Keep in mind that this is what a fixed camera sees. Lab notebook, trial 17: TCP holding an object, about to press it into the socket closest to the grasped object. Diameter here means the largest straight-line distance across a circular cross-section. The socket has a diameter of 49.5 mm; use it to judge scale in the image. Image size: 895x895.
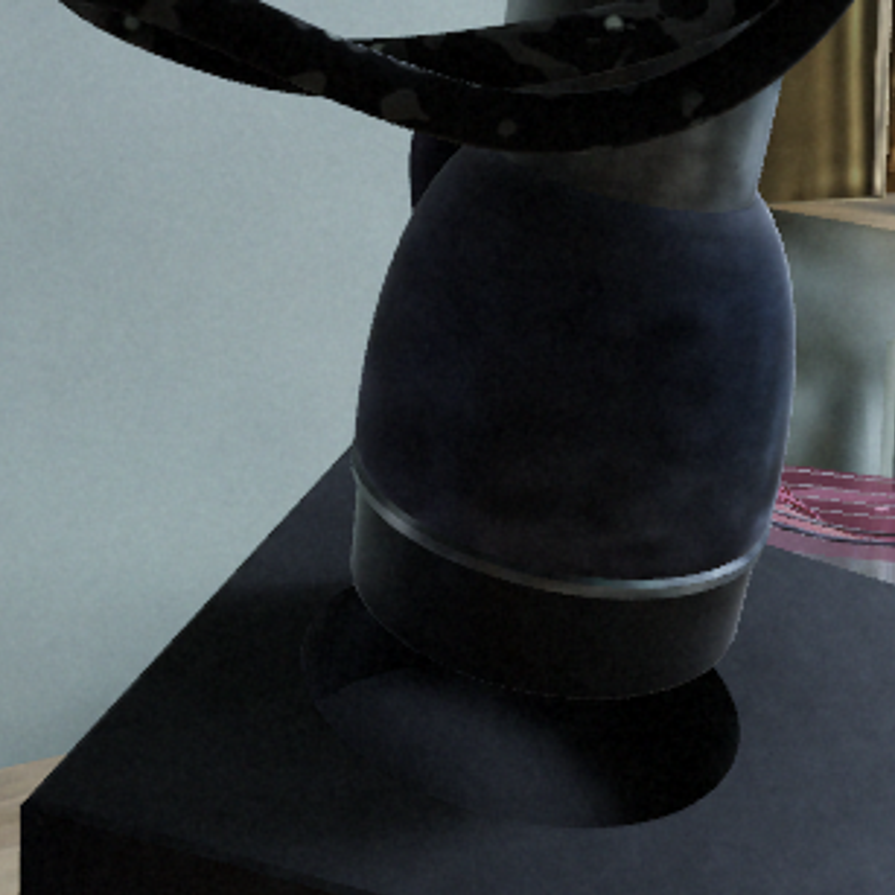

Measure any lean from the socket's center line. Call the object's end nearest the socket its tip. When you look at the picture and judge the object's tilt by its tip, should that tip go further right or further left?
The tip should go further left.

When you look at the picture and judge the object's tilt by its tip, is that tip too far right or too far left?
The tip is too far right.

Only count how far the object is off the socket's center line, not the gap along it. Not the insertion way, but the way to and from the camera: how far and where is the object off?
3.1 mm too far from the camera

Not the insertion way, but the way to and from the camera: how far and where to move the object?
3.1 mm closer to the camera

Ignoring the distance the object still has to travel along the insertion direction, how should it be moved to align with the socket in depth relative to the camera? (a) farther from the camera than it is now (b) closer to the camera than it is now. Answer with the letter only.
b
